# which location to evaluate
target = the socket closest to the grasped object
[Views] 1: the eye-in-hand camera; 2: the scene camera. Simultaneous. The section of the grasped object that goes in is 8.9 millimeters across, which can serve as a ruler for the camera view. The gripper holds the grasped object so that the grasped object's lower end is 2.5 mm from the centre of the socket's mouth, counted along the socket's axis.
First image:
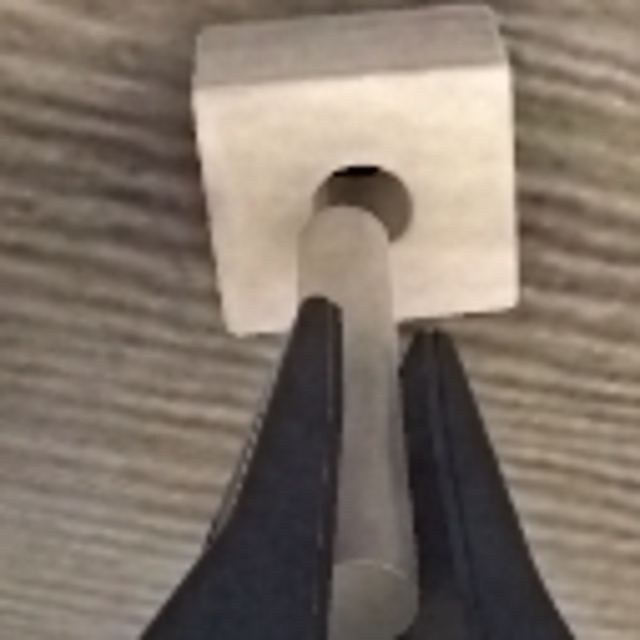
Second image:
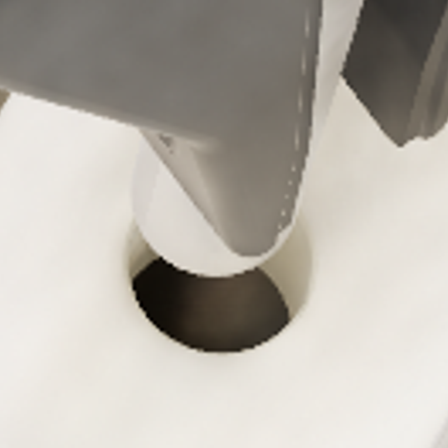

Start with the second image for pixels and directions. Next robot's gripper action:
Shift the grasped object 1.1 mm right and 2.5 mm toward the camera. Then push it straight in.
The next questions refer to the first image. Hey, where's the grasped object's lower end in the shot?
(343, 241)
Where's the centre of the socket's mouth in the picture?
(361, 211)
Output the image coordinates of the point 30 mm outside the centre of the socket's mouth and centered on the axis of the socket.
(379, 402)
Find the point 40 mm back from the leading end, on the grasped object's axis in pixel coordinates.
(356, 527)
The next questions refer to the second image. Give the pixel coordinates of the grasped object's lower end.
(214, 197)
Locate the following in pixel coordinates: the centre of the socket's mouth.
(221, 259)
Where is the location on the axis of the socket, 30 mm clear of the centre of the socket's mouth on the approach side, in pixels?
(260, 96)
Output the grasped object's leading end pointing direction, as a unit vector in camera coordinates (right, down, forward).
[-0.07, 0.30, 0.95]
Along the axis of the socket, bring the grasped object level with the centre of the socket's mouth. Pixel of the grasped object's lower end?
(211, 210)
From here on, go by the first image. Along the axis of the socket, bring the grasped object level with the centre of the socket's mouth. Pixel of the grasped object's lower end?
(342, 227)
